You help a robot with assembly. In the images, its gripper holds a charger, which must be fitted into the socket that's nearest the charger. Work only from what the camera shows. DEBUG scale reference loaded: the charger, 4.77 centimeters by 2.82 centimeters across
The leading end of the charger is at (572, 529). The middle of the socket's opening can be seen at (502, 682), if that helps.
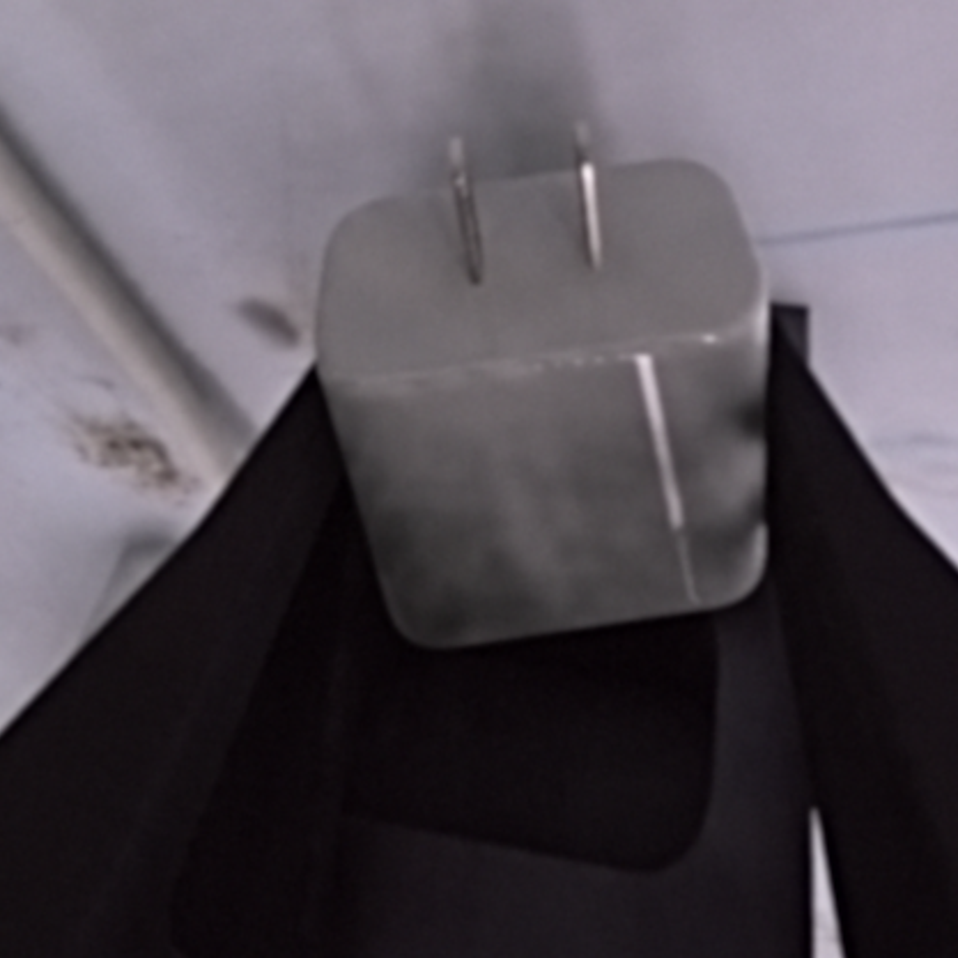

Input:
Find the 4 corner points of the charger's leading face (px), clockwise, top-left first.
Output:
(397, 464), (723, 416), (775, 604), (390, 664)
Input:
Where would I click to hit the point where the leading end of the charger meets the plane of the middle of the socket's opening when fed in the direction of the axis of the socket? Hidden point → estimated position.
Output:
(573, 541)
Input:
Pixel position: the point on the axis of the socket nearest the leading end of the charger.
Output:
(499, 671)
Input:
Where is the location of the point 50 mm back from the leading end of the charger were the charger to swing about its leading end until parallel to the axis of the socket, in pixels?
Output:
(539, 270)
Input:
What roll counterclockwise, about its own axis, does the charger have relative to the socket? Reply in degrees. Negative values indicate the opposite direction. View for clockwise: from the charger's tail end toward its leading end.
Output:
17
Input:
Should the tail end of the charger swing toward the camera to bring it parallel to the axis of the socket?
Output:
yes
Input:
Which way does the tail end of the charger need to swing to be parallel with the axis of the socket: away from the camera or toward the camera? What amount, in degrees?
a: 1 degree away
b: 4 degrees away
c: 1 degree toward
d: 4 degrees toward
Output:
d
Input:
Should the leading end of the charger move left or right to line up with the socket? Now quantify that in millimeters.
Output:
left, 11.7 mm
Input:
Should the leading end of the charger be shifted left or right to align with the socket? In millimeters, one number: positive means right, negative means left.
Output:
-11.7
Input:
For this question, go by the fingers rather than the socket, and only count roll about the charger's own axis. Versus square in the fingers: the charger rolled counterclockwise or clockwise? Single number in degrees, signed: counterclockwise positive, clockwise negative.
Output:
6
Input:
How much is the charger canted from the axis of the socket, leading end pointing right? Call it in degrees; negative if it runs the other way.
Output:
0
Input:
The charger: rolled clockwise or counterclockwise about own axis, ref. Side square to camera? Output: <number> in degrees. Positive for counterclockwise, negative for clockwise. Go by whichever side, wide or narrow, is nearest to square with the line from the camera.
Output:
-1
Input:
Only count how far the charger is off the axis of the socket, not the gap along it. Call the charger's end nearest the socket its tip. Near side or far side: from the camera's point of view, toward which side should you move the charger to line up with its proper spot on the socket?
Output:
Near side
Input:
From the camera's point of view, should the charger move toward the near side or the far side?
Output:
Toward the near side.
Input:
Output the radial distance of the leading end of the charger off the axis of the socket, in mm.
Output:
19.0 mm
